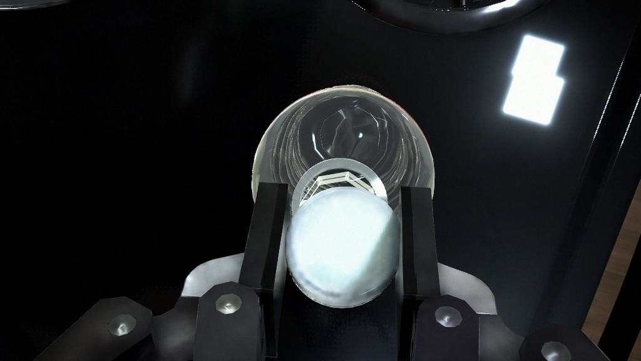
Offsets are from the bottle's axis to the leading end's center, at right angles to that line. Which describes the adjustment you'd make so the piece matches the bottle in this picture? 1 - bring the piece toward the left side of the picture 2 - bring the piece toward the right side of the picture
1

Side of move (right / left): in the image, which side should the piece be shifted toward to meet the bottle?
Left

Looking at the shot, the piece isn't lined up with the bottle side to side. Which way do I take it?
Left

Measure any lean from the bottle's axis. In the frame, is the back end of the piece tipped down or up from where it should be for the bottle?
up

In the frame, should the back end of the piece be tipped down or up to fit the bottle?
down

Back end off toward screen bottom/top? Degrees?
Toward screen top, 26.2°

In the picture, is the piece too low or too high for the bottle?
It's too low in the picture.
